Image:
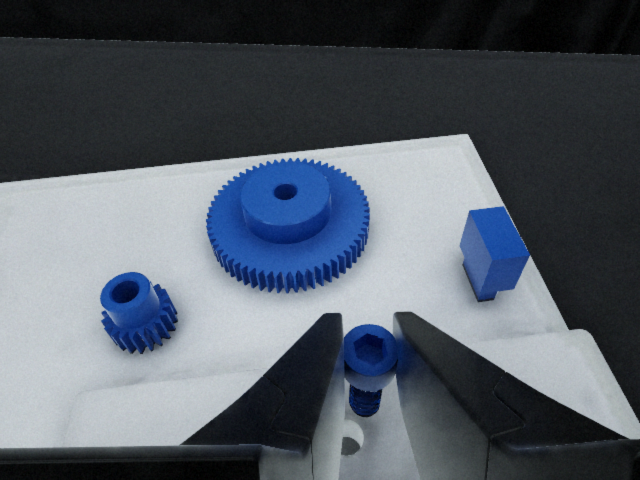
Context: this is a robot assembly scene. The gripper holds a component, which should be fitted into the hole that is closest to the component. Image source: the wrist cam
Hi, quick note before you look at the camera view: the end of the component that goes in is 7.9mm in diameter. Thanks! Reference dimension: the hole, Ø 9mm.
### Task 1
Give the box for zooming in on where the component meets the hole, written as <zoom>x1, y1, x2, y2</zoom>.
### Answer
<zoom>290, 310, 440, 460</zoom>
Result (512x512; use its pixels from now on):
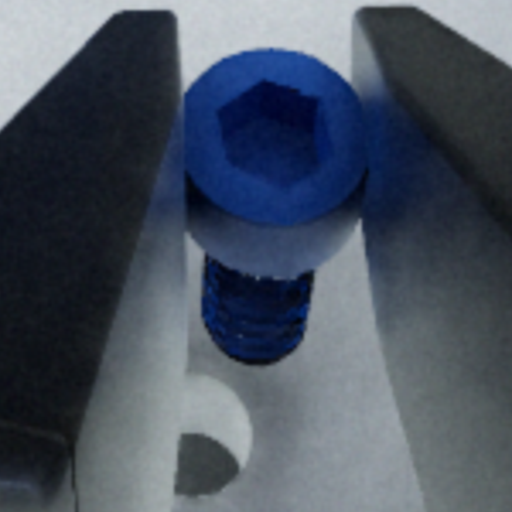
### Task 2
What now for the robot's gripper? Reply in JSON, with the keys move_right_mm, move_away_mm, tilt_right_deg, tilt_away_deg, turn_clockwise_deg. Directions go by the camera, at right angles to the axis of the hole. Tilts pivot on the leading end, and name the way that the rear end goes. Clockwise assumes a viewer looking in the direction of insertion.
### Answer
{"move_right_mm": -4.3, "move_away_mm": -6.5, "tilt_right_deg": -1, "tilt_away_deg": -1, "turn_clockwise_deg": 0}
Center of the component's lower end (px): (254, 313)
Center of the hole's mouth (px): (191, 433)
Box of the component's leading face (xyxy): [201, 263, 307, 366]
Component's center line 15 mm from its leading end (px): (263, 223)
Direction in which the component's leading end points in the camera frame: [0.03, 0.66, 0.75]
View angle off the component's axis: 23°
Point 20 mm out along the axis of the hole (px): (191, 332)
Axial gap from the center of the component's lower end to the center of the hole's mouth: 8 mm
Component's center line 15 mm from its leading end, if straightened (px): (260, 226)
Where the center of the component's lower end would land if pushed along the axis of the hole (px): (251, 353)
